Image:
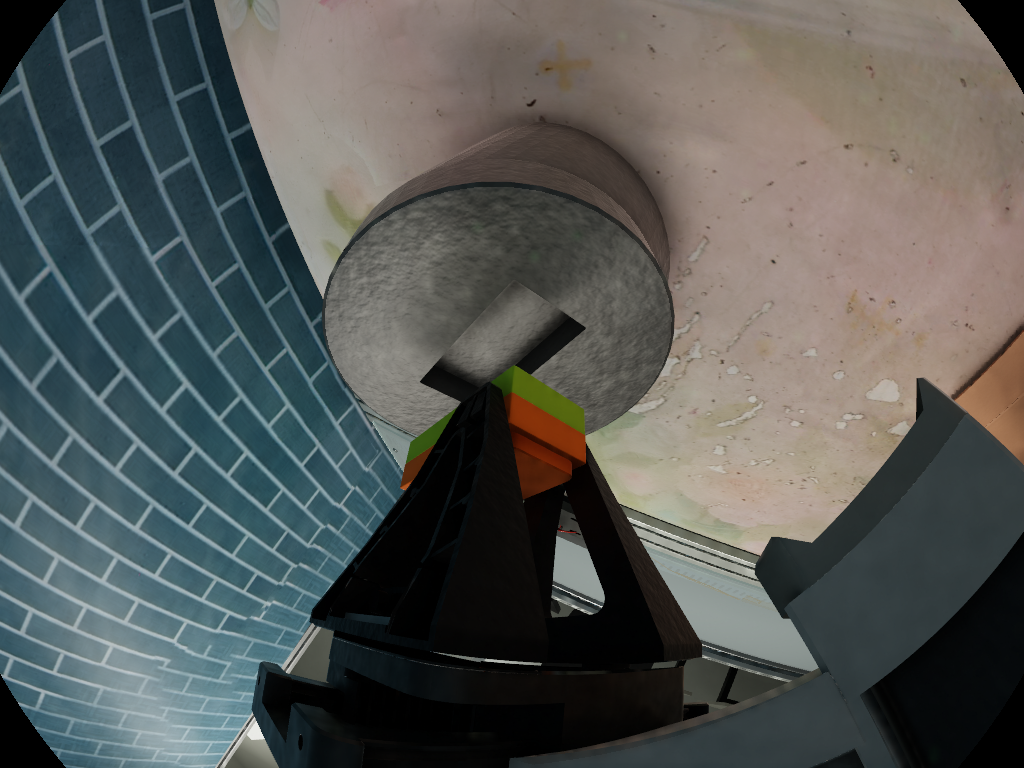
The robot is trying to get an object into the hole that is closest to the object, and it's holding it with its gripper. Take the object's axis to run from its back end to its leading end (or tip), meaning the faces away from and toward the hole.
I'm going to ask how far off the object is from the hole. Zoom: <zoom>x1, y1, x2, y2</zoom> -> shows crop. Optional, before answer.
<zoom>350, 260, 640, 550</zoom>
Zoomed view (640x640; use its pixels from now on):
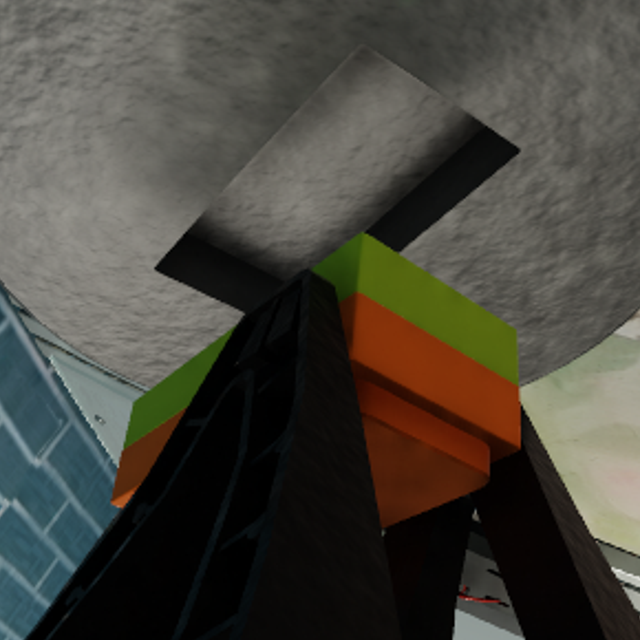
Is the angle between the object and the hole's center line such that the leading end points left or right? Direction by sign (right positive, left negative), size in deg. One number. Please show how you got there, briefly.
Leading end at (306, 371)
10 mm back along its center line: (300, 425)
If it were straight, that would be at (304, 424)
The difference has a component of 4.4 px left
At about 6.51 px/mm, that's 4.4 / 6.51 = 0.7 mm
Its back end leans asin(0.7 / 10) = 4° that way, so its leading end points right
Final answer: 4
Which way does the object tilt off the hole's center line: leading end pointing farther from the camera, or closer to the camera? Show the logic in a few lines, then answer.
If it were straight, the object would be seen about 55° from end-on
It's seen about 57° from end-on
Its back end leans 57 - 55 = 2° farther from the camera, so its leading end points closer to the camera
Final answer: closer
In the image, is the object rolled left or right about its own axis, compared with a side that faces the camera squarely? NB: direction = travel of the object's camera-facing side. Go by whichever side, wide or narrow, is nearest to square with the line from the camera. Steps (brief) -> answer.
Across its leading end, its midline runs from (228, 330) to (378, 408)
Square to the camera, that would run from (212, 359) to (401, 383)
So it's rolled about 34° right
Final answer: right
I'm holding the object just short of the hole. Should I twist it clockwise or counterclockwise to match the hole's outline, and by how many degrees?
Counterclockwise, 2 degrees.
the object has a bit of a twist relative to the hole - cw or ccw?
cw
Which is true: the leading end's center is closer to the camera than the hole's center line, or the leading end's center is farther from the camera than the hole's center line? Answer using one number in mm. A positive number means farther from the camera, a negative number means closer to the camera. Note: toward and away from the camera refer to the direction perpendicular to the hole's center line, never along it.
-0.1
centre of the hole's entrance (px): (323, 213)
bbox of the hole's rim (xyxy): [152, 42, 522, 337]
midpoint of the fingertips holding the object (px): (382, 348)
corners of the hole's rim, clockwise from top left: (361, 42), (522, 150), (297, 337), (152, 269)
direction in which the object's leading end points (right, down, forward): [0.07, -0.76, 0.64]
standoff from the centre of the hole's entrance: 36.3 mm
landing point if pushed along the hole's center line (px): (314, 212)
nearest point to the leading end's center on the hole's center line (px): (318, 372)
